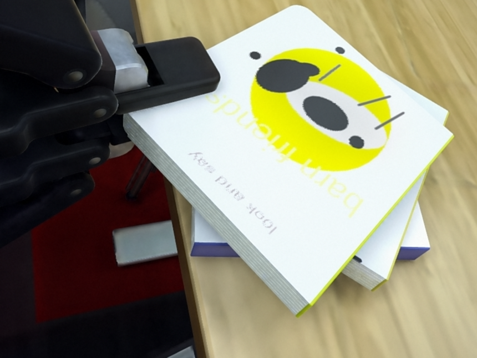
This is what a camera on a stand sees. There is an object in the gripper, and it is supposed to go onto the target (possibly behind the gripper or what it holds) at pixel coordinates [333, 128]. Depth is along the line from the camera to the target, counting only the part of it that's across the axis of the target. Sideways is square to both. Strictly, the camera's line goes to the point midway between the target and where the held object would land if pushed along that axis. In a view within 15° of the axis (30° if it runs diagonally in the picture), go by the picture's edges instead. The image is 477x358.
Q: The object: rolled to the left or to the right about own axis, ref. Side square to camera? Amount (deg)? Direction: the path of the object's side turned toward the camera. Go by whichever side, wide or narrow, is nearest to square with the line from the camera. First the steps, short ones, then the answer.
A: Across its leading end, its midline runs from (213, 68) to (379, 221)
Square to the camera, that would run from (193, 85) to (392, 198)
So it's rolled about 17° to the left
Answer: left, 17 degrees

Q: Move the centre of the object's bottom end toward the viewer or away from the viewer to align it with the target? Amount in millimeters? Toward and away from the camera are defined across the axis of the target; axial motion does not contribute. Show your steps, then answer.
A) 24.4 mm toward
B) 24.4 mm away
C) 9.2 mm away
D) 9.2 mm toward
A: Leading end at (292, 141), target at (333, 128)
Gap along the axis ≈ 8.3 mm
Pushed straight on, it lands at (286, 152)
Its miss has a component of 45.3 px toward the viewer
Scale that way ≈ 1.86 px/mm
Offset = 45.3 / 1.86 = 24.4 mm
Answer: B

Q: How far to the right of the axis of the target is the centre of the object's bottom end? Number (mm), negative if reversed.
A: -11.5

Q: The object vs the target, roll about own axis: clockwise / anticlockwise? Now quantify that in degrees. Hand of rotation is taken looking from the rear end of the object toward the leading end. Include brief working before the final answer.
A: Across its leading end, its midline runs from (213, 68) to (379, 221)
Matched to the target, that would run from (195, 82) to (390, 202)
So it's rolled about 14° clockwise
Answer: clockwise, 14 degrees

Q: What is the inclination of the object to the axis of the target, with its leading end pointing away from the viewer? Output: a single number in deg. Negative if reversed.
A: -2

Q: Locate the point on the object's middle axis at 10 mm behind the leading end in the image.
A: (301, 126)

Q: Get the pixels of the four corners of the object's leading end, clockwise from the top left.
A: (108, 127), (289, 25), (437, 153), (296, 319)

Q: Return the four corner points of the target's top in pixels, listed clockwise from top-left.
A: (293, 17), (451, 111), (389, 282), (178, 151)

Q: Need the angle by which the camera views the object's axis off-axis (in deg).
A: 40 degrees

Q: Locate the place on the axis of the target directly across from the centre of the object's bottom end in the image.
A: (341, 117)
